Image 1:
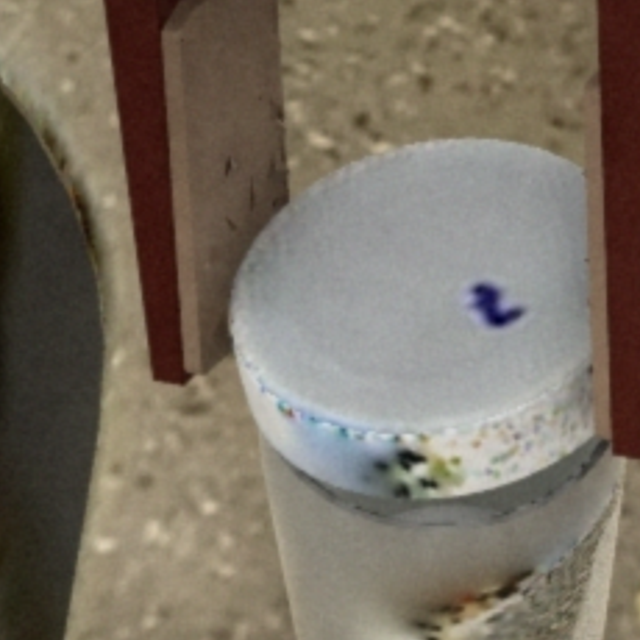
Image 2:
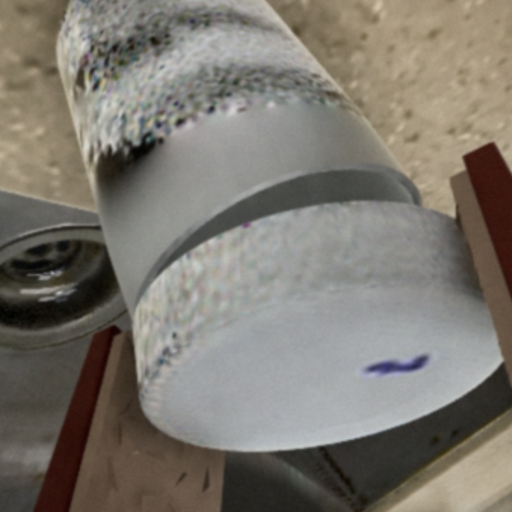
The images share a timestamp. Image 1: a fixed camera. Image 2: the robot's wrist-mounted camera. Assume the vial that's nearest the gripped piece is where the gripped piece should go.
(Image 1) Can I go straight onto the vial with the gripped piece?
Not yet. Swing the gripped piece's rear end 9 deg right and 10 deg toward the camera, pivoting on its leading end. Move the gripped piece 0.8 mm left and 0.7 mm away from the camera. Then guide it straight on.
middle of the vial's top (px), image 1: (442, 372)
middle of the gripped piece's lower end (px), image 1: (449, 347)
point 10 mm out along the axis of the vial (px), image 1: (440, 317)
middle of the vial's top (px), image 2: (285, 277)
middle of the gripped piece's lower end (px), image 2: (311, 308)
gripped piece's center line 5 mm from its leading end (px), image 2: (320, 345)
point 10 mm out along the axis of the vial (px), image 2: (319, 344)
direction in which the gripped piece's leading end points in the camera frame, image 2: [-0.15, -0.80, 0.58]
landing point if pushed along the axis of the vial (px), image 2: (293, 273)
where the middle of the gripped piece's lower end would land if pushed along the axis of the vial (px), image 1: (450, 377)
